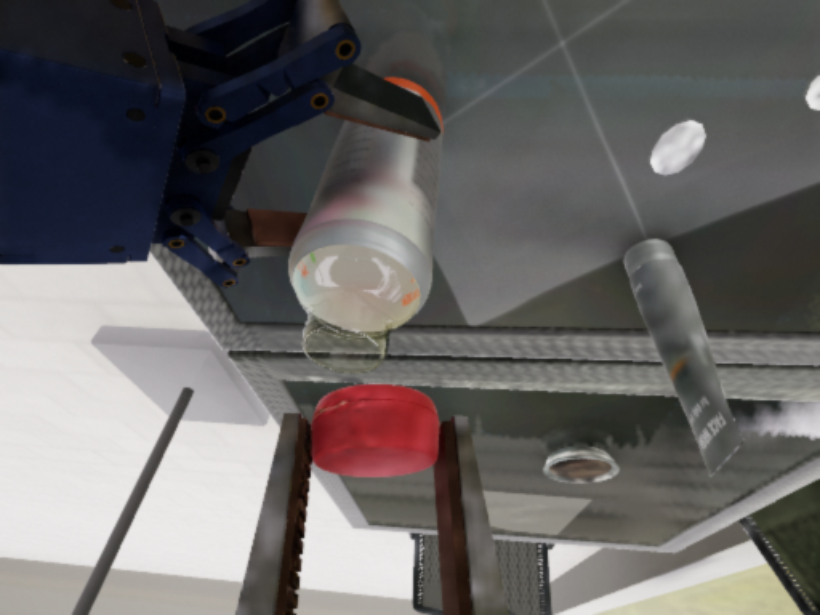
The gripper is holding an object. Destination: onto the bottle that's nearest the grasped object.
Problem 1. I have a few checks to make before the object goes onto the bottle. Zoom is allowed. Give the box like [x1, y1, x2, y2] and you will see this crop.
[270, 250, 570, 550]
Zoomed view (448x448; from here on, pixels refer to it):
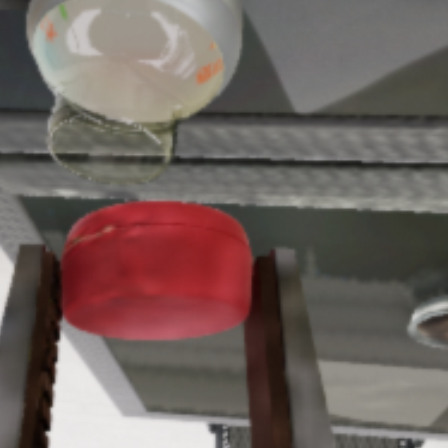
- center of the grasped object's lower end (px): x=158, y=233
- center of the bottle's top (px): x=108, y=152
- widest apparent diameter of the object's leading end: 175 px
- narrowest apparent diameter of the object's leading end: 66 px
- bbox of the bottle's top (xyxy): [47, 114, 168, 185]
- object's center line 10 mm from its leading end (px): x=157, y=280
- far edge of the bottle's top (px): x=104, y=184
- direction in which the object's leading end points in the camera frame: [-0.03, -0.82, 0.57]
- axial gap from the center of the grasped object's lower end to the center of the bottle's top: 21.3 mm
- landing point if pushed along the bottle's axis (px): x=170, y=151
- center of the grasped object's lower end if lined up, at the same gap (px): x=89, y=233
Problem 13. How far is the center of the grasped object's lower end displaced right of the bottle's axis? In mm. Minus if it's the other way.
14.5
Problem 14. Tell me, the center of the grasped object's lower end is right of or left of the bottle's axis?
right
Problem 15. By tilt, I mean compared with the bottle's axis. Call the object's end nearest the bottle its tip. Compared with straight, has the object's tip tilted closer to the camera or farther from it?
Closer to the camera.
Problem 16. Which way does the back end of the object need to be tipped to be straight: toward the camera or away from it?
The back end needs to be tipped toward the camera.
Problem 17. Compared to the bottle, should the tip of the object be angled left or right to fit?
Right.
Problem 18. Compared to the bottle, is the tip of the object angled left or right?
Left.
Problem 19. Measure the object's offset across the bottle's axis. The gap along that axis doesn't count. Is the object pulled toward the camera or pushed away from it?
pulled
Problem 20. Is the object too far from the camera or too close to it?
Too close to the camera, by 5.3 mm.
